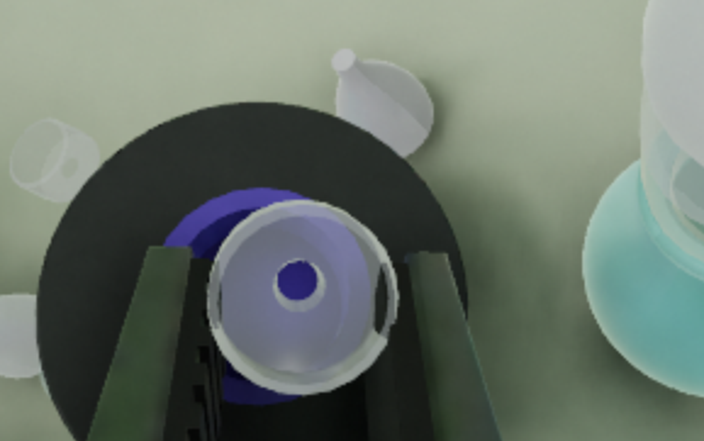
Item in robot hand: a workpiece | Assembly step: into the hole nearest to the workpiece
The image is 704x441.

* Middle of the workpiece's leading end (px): (297, 280)
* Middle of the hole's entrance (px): (262, 290)
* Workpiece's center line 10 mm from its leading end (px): (301, 290)
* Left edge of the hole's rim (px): (171, 288)
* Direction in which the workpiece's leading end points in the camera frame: [-0.15, -0.01, 0.99]

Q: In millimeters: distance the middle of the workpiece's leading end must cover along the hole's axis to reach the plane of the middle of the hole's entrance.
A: Unclear when looking along the axis: about 8 to 19 mm. A look from the side would settle it.
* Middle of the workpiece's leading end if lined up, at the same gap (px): (261, 274)
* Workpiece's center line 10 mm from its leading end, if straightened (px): (301, 260)
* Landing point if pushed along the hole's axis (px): (294, 295)

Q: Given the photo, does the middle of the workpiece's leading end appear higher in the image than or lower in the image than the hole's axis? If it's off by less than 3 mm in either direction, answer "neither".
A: neither

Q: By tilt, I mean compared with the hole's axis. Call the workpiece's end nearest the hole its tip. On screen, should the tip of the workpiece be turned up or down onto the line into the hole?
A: down

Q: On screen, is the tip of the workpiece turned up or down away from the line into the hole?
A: up

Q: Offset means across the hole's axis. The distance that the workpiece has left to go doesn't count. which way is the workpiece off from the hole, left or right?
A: right

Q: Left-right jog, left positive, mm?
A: 4.4 mm
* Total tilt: 19°
